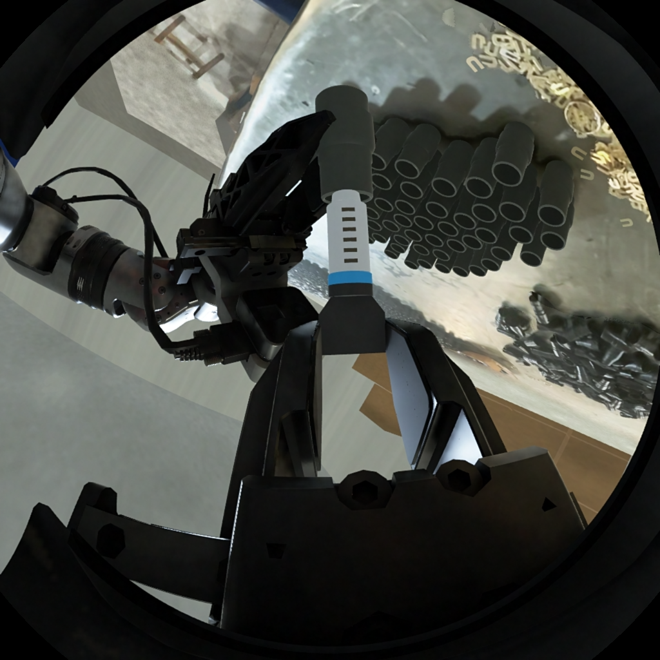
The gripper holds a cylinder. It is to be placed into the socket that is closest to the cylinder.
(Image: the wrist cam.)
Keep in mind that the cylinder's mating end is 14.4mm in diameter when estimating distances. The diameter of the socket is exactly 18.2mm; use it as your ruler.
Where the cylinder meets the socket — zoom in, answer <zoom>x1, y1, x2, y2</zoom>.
<zoom>190, 150, 380, 340</zoom>
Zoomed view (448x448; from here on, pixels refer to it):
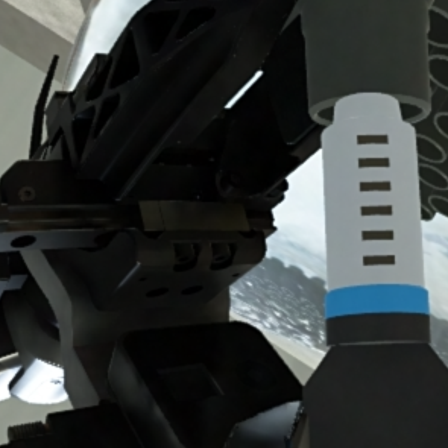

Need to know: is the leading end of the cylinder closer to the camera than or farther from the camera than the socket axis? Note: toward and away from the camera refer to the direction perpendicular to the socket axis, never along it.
Closer

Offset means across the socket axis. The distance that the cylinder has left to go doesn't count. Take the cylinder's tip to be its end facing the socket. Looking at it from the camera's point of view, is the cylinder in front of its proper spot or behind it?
front

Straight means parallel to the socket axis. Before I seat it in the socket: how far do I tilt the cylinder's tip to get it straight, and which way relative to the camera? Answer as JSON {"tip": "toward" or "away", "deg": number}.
{"tip": "toward", "deg": 7}

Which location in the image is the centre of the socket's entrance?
[370, 115]

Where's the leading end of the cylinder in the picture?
[366, 105]

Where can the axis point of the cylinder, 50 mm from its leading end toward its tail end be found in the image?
[381, 425]

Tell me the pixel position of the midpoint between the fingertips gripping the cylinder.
[380, 411]

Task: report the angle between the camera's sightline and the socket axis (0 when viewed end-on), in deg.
74°

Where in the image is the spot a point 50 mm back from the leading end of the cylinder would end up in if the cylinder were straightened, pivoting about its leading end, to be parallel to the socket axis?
[379, 420]

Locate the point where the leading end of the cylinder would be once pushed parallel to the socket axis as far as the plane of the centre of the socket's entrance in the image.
[366, 97]

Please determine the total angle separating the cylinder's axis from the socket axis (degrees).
7°
